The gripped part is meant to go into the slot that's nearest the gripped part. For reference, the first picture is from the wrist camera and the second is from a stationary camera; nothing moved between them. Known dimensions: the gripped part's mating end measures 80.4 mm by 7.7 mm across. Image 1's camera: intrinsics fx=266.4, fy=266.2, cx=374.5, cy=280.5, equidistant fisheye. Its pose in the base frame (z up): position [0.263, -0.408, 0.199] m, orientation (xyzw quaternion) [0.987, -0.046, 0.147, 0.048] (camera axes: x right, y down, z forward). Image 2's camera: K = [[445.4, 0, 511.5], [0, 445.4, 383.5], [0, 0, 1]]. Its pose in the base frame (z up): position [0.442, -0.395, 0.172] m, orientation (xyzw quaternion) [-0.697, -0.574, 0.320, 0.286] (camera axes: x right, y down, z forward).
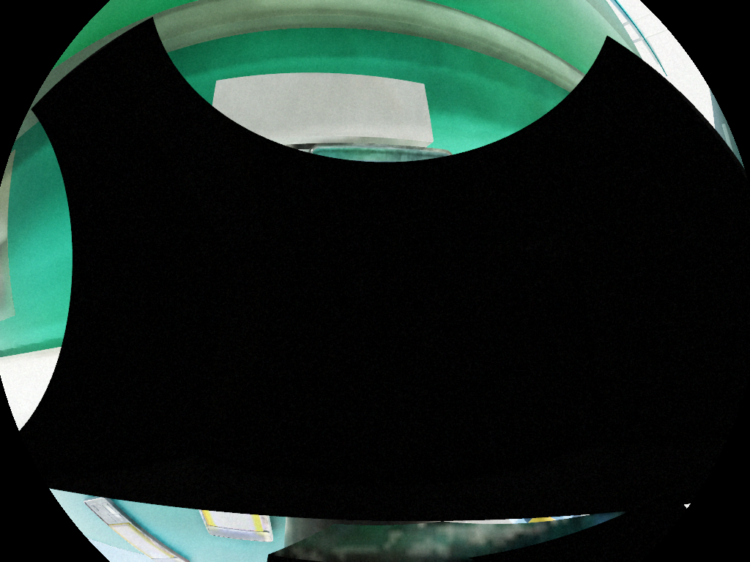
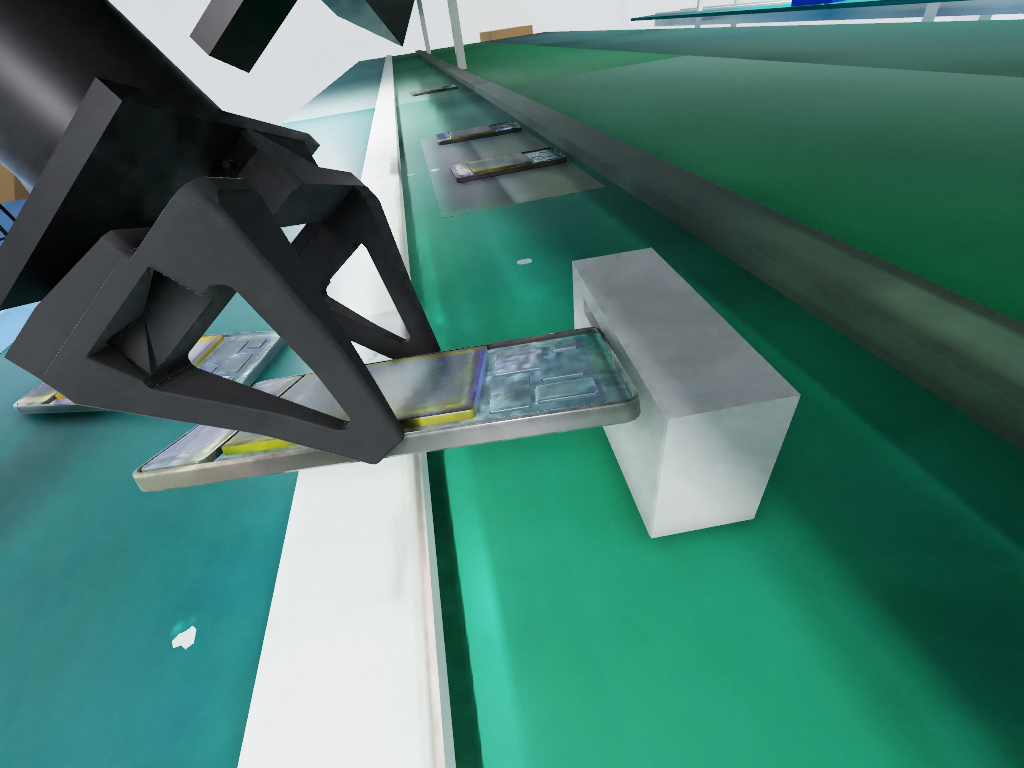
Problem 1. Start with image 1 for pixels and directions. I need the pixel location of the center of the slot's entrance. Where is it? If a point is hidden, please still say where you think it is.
[324, 145]
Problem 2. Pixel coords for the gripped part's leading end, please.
[381, 146]
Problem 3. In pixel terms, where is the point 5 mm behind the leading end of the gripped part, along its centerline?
[381, 154]
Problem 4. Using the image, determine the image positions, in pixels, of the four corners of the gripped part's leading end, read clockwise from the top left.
[311, 143], [451, 149], [447, 153], [314, 148]
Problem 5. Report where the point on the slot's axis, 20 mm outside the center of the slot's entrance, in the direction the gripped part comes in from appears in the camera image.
[326, 177]
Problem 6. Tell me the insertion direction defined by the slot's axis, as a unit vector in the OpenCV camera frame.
[-0.08, -0.99, -0.11]
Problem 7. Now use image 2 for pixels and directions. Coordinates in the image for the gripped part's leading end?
[617, 363]
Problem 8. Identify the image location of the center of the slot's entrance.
[606, 347]
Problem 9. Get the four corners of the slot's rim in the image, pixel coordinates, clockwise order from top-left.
[583, 297], [639, 397], [638, 414], [583, 311]
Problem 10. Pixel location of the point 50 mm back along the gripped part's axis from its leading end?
[487, 383]
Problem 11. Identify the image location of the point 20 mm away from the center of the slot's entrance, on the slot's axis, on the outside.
[563, 355]
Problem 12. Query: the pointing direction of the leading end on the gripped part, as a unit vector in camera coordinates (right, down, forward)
[0.99, -0.15, -0.08]
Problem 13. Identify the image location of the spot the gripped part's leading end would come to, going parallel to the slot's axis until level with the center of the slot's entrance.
[631, 361]
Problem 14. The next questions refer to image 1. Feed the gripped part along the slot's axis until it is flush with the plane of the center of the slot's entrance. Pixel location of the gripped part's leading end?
[381, 137]
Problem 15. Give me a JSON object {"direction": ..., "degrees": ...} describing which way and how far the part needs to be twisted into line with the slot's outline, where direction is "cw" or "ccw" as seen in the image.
{"direction": "cw", "degrees": 16}
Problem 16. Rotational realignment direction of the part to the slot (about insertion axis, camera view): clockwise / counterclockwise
clockwise
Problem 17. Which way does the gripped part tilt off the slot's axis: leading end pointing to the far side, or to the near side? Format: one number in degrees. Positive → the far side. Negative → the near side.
-1
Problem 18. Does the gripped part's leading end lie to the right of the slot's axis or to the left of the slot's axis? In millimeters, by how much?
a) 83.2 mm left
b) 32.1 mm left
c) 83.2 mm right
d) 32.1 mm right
d
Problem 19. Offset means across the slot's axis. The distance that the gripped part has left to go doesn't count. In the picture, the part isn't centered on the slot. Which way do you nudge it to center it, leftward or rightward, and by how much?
Leftward, 32.1 mm
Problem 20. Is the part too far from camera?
No
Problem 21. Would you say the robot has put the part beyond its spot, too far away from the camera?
No
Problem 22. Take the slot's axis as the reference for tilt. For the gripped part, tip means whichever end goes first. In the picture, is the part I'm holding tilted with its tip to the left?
No
